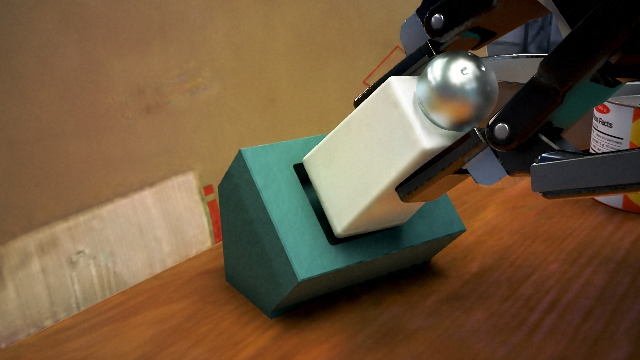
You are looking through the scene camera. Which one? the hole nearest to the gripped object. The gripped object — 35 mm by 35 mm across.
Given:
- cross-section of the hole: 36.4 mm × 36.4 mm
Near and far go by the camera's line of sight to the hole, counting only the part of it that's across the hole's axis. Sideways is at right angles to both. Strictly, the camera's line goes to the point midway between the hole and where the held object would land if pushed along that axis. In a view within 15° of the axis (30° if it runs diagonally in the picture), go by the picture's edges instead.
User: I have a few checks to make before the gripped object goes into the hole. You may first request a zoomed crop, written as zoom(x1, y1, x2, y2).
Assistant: zoom(240, 20, 510, 290)
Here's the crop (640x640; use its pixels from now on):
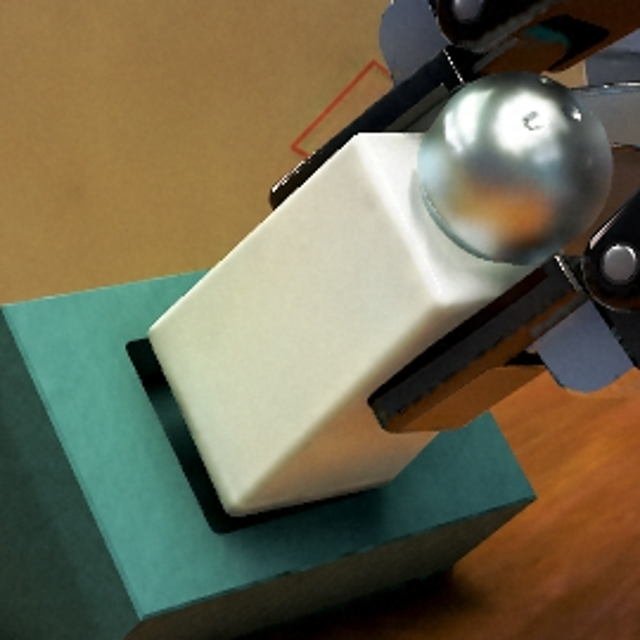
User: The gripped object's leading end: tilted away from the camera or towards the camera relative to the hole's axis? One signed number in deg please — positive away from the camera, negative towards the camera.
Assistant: -4
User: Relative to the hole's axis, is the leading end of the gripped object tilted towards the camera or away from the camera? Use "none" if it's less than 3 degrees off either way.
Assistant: Towards
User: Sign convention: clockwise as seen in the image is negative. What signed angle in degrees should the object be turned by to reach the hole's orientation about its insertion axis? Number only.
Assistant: 2
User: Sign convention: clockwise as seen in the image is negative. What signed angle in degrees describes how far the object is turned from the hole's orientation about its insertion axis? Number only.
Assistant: -2
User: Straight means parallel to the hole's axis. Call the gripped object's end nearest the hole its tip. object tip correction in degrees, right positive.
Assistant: 3
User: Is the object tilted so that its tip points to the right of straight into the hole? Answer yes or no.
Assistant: no
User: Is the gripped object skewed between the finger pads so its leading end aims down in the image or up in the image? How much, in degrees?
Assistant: 0 degrees
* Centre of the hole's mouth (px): (257, 416)
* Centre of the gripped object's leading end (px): (267, 410)
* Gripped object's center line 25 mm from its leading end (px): (348, 330)
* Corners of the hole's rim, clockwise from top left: (122, 342), (295, 308), (388, 487), (214, 537)
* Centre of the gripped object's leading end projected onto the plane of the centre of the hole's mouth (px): (260, 418)
